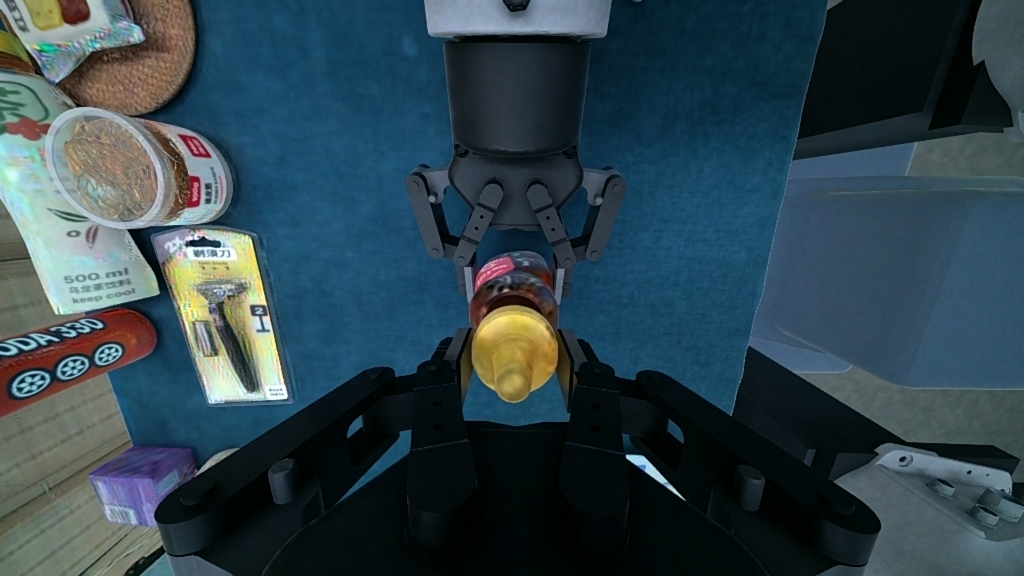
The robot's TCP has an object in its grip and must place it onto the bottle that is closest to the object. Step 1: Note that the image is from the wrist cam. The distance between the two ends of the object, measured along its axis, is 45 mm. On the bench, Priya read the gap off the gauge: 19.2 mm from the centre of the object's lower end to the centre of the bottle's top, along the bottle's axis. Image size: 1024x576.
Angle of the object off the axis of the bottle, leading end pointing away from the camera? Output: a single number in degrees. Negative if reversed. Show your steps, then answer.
If it were straight, the object would be seen about 25° from end-on
It's seen about 18° from end-on
Its back end leans 25 - 18 = 7° closer to the camera, so its leading end points farther from the camera
So: 7
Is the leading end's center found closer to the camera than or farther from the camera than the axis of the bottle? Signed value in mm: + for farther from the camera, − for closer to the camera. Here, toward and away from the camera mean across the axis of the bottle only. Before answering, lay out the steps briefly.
Leading end at [514, 344], bottle at [513, 329]
Gap along the axis ≈ 19.2 mm
Pushed straight on, it lands at [514, 330]
Its miss has a component of 0.2 px farther from the camera
Scale that way ≈ 1.63 px/mm
Offset = 0.2 / 1.63 = 0.1 mm
So: 0.1
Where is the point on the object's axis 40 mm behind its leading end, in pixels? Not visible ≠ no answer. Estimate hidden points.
[514, 377]
